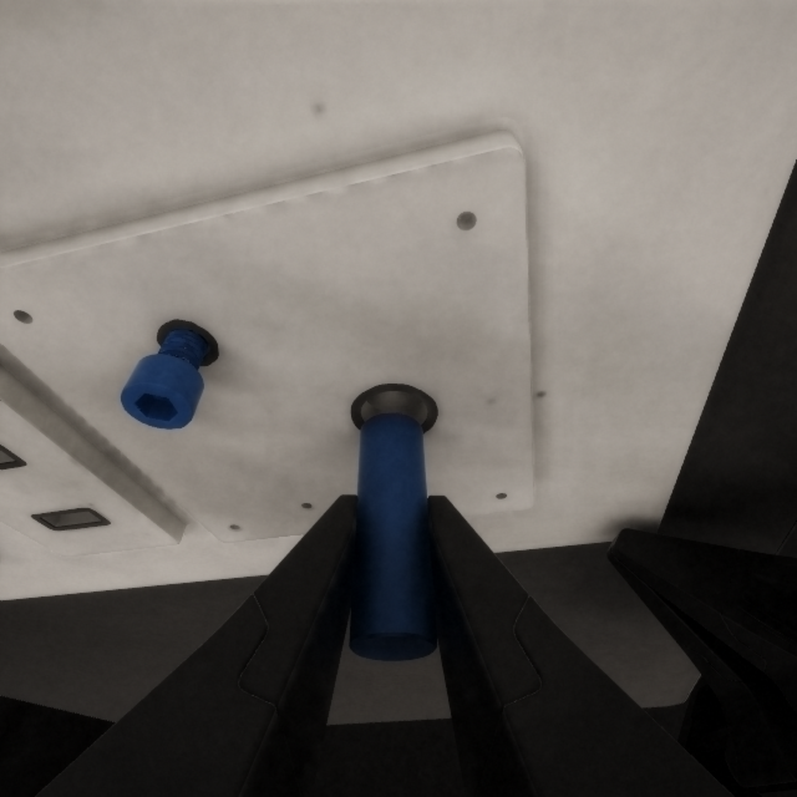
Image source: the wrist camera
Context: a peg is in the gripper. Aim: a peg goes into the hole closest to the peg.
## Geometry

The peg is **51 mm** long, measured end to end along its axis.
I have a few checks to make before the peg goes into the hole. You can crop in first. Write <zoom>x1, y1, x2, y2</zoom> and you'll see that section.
<zoom>190, 240, 620, 670</zoom>
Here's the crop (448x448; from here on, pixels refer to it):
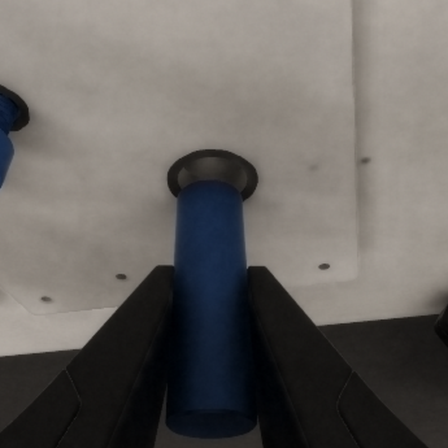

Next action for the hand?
Move the peg 0.0006 m right and 0.0054 m towards the camera. Then slide it straight in.
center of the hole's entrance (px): (212, 181)
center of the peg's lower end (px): (209, 200)
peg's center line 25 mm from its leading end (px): (209, 292)
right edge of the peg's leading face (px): (242, 200)
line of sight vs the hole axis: 49°
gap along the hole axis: 0.0013 m
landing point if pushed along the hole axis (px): (209, 196)
